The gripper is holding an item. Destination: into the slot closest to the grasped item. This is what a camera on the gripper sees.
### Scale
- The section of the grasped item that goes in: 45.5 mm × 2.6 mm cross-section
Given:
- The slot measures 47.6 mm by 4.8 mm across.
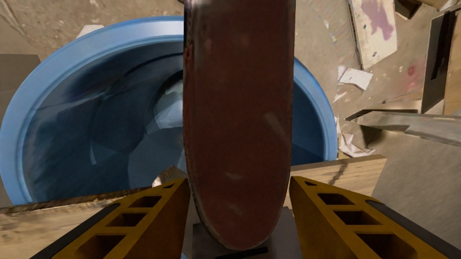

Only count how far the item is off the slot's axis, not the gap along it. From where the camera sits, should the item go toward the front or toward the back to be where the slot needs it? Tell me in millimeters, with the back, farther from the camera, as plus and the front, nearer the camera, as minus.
+2 mm
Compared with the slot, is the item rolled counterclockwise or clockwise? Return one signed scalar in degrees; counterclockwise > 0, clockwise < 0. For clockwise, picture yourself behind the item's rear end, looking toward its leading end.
-12
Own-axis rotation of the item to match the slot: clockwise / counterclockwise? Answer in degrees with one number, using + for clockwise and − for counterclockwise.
-12
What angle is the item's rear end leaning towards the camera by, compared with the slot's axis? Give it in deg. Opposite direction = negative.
4
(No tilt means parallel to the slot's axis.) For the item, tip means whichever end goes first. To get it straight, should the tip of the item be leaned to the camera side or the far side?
Lean it 4° to the camera side.
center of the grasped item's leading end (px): [238, 248]
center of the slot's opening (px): [242, 254]
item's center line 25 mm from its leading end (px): [238, 231]
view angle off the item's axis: 24°
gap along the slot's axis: 12 mm
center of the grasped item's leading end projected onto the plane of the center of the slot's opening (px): [238, 256]
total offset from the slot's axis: 4 mm
